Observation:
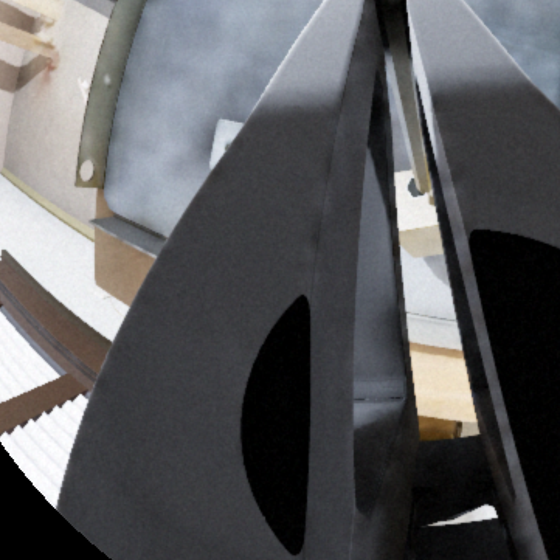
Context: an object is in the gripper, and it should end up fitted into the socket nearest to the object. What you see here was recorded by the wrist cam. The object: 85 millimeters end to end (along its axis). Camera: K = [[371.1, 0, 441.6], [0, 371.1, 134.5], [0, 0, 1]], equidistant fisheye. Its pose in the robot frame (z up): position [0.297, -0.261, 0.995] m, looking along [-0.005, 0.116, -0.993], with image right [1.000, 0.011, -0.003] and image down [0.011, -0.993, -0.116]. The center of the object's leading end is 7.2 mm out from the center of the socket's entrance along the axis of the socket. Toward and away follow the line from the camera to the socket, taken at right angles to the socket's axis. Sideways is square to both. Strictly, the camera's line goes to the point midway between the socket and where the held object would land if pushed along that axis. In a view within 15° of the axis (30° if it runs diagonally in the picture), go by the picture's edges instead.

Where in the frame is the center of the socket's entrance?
(417, 186)

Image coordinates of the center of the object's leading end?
(424, 186)

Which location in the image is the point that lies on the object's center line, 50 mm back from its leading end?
(409, 102)

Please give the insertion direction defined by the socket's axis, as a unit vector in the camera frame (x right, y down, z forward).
[0.12, 0.49, 0.86]

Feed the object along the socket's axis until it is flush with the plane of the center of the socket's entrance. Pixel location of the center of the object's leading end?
(427, 194)

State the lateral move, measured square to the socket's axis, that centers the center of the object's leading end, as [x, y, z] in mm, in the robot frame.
[-3.7, 2.6, -1.6]

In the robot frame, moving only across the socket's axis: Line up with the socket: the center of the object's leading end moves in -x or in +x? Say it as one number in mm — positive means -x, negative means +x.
4

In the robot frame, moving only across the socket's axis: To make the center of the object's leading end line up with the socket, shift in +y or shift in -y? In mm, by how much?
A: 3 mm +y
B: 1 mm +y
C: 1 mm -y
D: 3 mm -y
A

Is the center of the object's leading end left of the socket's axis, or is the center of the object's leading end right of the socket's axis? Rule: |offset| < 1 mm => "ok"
Right

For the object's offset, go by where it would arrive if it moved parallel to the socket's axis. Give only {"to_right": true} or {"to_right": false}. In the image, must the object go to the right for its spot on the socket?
{"to_right": false}

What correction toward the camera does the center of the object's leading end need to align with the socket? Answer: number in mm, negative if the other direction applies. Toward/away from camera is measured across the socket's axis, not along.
-4

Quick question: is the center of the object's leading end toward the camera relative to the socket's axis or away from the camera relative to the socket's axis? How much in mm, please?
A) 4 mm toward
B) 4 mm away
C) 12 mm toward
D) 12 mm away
A

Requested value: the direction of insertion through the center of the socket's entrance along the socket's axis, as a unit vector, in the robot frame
[0.12, -0.39, -0.91]

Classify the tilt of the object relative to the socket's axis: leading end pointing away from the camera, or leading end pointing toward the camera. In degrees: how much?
Away, 3 deg

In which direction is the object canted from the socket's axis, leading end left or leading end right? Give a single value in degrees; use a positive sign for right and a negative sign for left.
-4

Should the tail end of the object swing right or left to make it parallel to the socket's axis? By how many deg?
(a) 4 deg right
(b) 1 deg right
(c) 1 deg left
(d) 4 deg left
d
